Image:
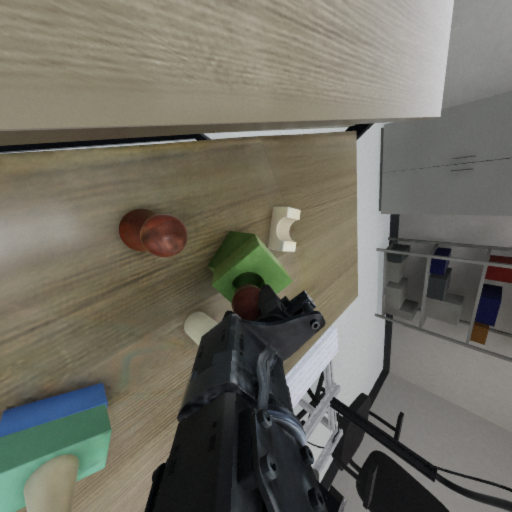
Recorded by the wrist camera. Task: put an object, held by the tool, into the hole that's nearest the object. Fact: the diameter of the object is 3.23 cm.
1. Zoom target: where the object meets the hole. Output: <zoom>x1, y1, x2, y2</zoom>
<zoom>210, 240, 310, 340</zoom>
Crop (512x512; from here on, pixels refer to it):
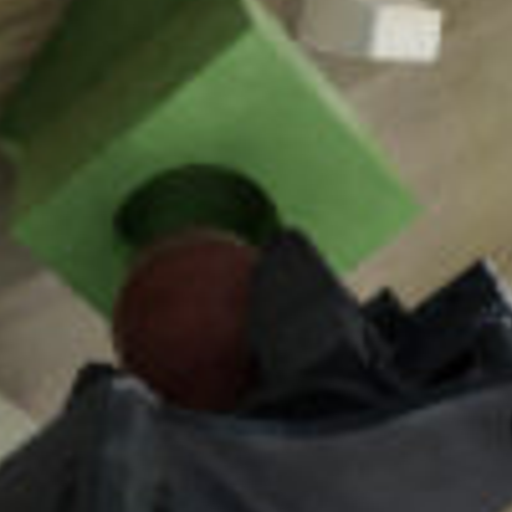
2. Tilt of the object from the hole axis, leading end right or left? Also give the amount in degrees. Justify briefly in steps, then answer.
Leading end at x=187, y=278
30 mm back along its center line: x=227, y=403
If it were straight, that would be at x=201, y=374
The difference has a component of 22.2 px right
At about 6.24 px/mm, that's 22.2 / 6.24 = 3.6 mm
Its rear end leans asin(3.6 / 30) = 7° that way, so its leading end points left
=> left, 7 deg
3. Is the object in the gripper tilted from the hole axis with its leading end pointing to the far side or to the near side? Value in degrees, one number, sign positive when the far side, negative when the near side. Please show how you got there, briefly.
If it were straight, the object would be seen about 30° from end-on
It's seen about 44° from end-on
Its rear end leans 44 - 30 = 14° to the far side, so its leading end points to the near side
=> -14
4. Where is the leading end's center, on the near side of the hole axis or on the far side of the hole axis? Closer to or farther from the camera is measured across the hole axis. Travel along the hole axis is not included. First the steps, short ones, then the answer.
Leading end at x=187, y=278, hole at x=196, y=243
Gap along the axis ≈ 7.3 mm
Pushed straight in, it lands at x=185, y=258
Its miss has a component of 13.7 px to the far side
Scale that way ≈ 4.64 px/mm
Offset = 13.7 / 4.64 = 3.0 mm
=> far side
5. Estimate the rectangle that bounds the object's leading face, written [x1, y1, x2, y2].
[118, 223, 255, 330]
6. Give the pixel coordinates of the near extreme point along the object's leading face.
x=181, y=225
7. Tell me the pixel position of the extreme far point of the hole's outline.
x=207, y=317
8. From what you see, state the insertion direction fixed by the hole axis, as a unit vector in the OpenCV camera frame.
[-0.11, -0.34, 0.93]
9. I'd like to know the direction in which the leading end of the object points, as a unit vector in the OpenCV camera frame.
[-0.25, -0.53, 0.81]
